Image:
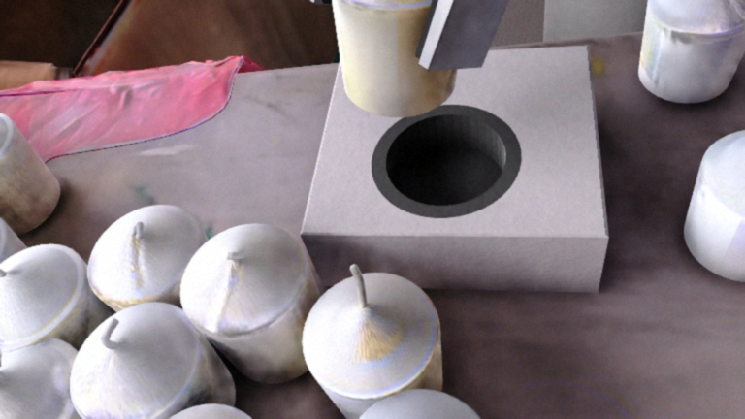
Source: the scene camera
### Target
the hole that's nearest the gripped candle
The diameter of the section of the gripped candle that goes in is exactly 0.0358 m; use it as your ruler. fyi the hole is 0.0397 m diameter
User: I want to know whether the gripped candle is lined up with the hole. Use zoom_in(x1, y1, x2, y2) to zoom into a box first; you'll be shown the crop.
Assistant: zoom_in(270, 0, 570, 300)
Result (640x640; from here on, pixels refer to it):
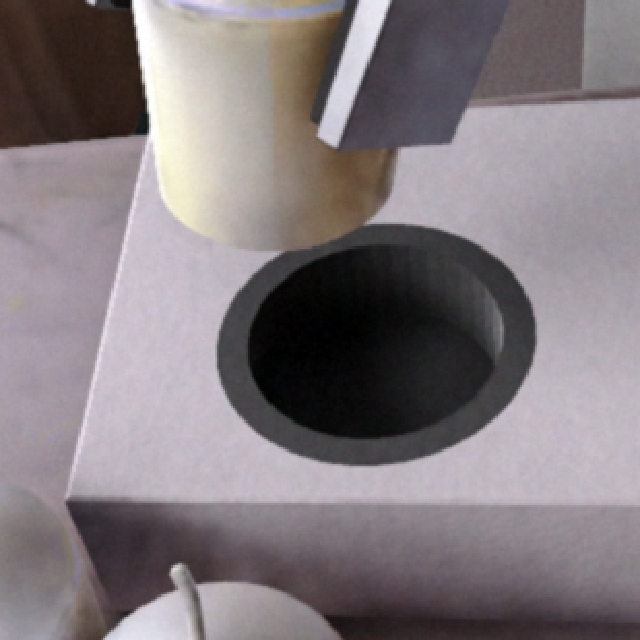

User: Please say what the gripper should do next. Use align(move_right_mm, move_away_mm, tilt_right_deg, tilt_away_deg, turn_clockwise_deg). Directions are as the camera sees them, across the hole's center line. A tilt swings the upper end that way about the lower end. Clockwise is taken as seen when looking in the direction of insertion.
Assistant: align(10.8, -8.6, -7, -5, 0)
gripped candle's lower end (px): (276, 185)
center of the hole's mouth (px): (373, 336)
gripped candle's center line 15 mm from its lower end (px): (274, 96)
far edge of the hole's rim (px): (357, 247)
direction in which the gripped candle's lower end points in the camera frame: [0.05, 0.68, 0.73]
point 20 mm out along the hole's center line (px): (361, 245)
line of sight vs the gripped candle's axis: 53°
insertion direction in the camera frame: [0.17, 0.60, 0.79]
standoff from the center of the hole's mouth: 0.0266 m
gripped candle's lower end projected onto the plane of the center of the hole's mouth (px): (299, 308)
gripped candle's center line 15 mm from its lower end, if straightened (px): (261, 103)
